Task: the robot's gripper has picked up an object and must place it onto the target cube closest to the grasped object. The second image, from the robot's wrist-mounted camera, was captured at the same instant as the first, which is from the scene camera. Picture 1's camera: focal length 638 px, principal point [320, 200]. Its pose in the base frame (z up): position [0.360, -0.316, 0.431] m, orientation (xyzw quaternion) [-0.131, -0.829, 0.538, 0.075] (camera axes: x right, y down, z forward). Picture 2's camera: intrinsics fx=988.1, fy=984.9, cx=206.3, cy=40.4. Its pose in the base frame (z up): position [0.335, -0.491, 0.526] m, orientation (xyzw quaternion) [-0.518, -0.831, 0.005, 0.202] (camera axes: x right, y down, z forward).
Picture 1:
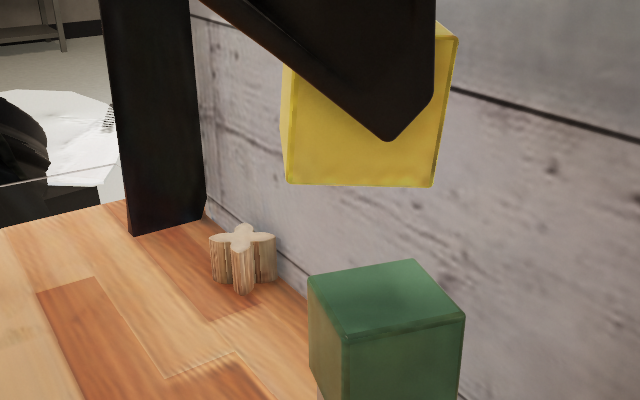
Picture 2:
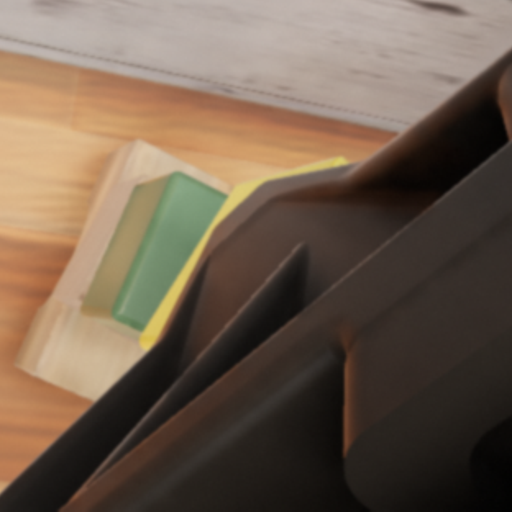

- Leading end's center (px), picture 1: [350, 157]
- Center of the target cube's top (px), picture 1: [382, 292]
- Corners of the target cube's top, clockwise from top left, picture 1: [305, 273], [414, 254], [469, 314], [342, 340]
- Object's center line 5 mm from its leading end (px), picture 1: [352, 135]
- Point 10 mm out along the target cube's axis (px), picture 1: [383, 255]
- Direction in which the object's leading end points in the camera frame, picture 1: [-0.08, 0.89, 0.45]
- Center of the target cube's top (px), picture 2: [211, 272]
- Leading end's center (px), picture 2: [259, 314]
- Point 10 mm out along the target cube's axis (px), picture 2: [230, 272]
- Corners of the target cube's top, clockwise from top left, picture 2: [175, 166], [304, 231], [247, 381], [110, 318]
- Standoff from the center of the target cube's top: 34.1 mm
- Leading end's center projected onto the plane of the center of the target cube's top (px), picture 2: [187, 307]
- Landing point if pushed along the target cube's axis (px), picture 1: [350, 294]

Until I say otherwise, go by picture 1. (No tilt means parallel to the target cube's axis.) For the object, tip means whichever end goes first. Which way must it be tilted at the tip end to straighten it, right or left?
right

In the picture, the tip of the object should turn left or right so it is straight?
right

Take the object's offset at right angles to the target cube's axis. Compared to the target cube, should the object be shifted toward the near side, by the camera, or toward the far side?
Toward the far side, 1.3 mm.

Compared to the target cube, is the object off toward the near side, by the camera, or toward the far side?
Toward the near side, 1.3 mm.

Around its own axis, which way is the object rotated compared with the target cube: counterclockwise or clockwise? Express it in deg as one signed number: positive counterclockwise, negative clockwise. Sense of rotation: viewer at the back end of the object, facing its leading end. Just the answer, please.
-12

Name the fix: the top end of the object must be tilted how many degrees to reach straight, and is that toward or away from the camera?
2 degrees away from the camera

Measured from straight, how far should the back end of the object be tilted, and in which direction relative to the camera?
2°, away from the camera

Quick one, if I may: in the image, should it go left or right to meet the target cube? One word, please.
right

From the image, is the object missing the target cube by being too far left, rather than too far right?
Yes

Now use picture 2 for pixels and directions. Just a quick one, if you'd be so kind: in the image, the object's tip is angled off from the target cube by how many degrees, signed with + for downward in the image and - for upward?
+3°
